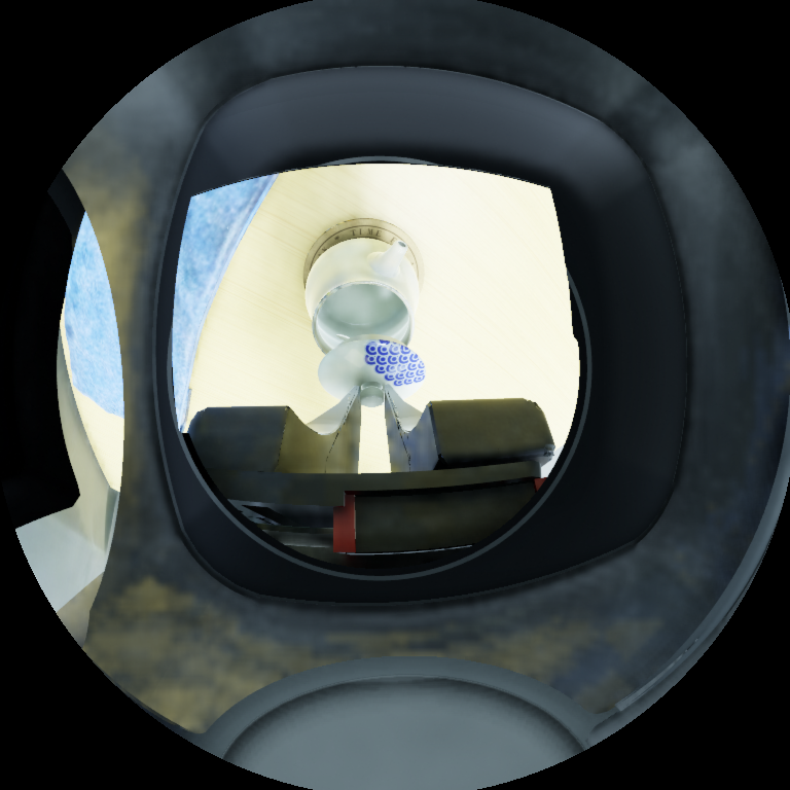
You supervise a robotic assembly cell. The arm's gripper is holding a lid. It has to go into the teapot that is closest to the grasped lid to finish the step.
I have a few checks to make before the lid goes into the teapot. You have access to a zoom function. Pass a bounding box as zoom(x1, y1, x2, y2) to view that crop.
zoom(290, 230, 470, 410)
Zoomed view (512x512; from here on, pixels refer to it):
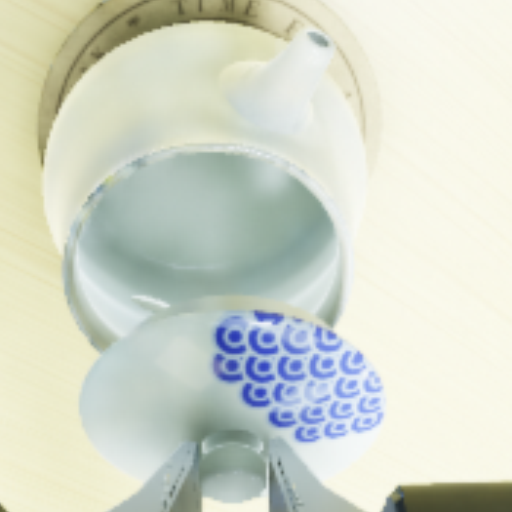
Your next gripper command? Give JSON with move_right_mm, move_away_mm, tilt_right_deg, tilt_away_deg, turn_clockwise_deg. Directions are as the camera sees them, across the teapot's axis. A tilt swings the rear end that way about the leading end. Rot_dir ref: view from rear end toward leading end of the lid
{"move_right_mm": -3.6, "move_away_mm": -18.1, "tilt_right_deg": 3, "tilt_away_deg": -12, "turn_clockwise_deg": 0}
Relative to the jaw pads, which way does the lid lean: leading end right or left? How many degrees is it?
0 degrees
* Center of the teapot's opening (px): [208, 280]
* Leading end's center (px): [232, 377]
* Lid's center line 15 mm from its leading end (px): [232, 434]
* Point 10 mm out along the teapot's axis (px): [209, 305]
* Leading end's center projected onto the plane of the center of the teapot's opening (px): [229, 347]
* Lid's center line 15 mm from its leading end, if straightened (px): [236, 423]
